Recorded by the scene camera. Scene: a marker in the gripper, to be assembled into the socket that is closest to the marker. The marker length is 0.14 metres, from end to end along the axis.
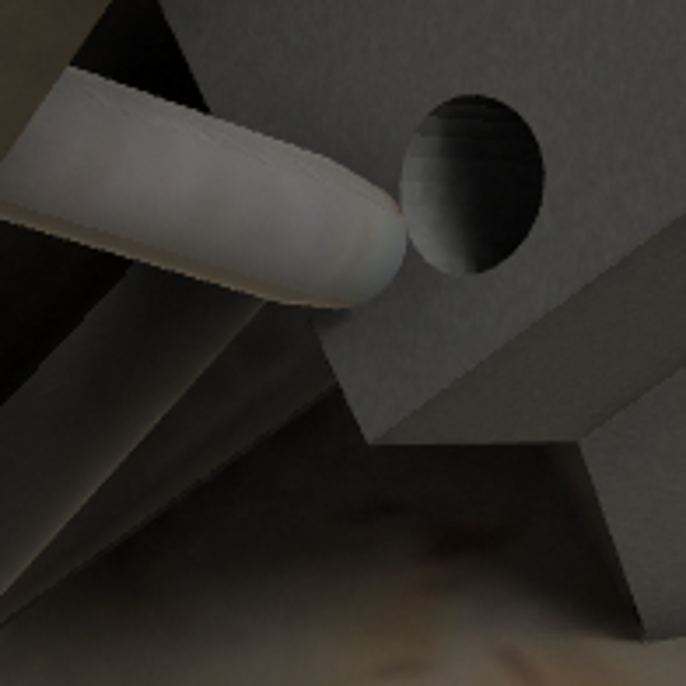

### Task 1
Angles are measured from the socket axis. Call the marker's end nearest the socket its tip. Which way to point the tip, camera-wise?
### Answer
Toward the camera.
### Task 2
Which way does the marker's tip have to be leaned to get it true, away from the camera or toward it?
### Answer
Toward
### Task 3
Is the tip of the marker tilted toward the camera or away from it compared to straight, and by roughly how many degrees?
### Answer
Away from the camera, 6°
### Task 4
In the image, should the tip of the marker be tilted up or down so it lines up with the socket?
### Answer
up
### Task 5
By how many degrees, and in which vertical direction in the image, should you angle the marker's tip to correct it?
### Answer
8° up
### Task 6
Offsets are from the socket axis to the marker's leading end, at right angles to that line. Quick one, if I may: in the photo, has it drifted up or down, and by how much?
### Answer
Down, 6.8 mm
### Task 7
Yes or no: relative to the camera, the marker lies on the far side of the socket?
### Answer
Yes
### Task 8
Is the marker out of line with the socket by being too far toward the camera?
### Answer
No
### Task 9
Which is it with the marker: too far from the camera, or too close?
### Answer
Too far from the camera, 11.0 mm.
